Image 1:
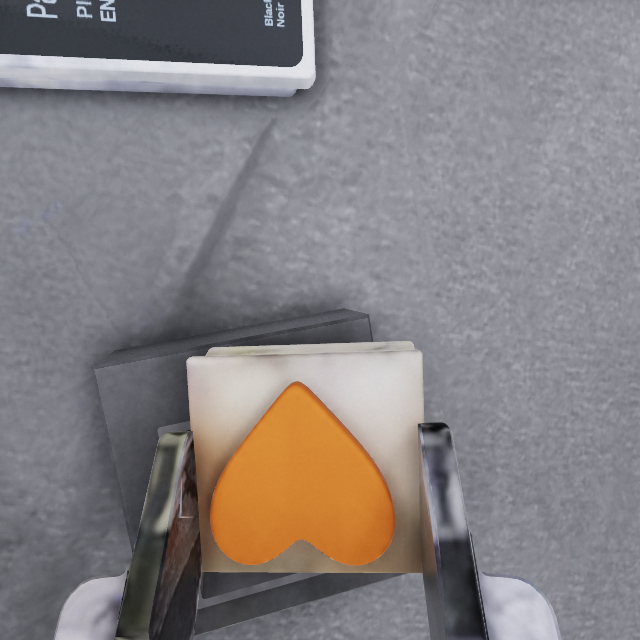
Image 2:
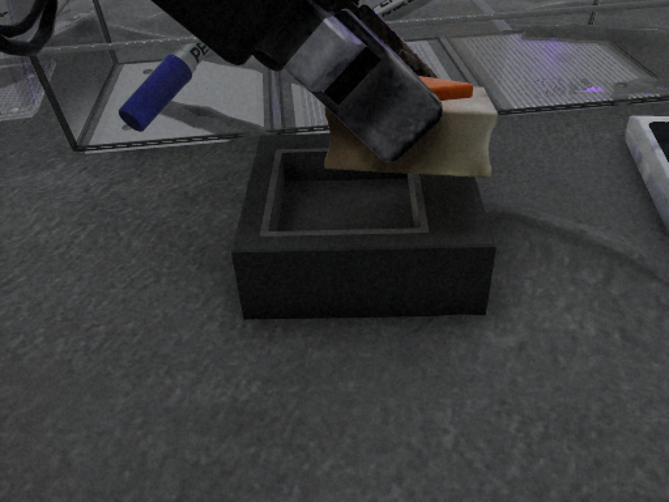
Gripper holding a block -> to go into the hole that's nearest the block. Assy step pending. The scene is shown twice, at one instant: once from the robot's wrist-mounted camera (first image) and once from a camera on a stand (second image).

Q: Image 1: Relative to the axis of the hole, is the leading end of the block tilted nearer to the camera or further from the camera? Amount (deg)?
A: Further, 5.8 deg

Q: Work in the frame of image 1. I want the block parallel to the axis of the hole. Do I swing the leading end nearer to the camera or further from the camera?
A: Nearer

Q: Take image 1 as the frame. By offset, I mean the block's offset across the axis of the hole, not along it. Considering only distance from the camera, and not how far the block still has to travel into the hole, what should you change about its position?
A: Move it farther from the camera

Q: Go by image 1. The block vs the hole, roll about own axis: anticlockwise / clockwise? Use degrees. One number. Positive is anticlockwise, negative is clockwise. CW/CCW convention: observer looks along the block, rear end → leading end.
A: -7.0

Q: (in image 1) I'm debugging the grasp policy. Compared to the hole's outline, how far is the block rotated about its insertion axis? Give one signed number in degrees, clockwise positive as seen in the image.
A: 7.0°
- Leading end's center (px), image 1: (314, 438)
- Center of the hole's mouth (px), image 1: (276, 496)
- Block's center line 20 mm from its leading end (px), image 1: (305, 469)
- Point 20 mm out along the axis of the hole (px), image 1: (285, 531)
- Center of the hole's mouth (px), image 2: (344, 186)
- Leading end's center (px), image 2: (408, 153)
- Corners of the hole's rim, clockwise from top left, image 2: (281, 152), (408, 149), (420, 228), (267, 231)
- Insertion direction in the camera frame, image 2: [0.04, 0.78, 0.62]
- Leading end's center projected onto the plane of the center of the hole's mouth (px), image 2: (407, 202)
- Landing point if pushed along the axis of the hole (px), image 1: (301, 416)

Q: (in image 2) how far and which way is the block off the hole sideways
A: 22.0 mm right

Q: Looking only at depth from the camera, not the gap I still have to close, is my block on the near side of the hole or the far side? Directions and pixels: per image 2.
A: It's on the near side.

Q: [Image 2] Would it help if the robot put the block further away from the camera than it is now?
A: Yes
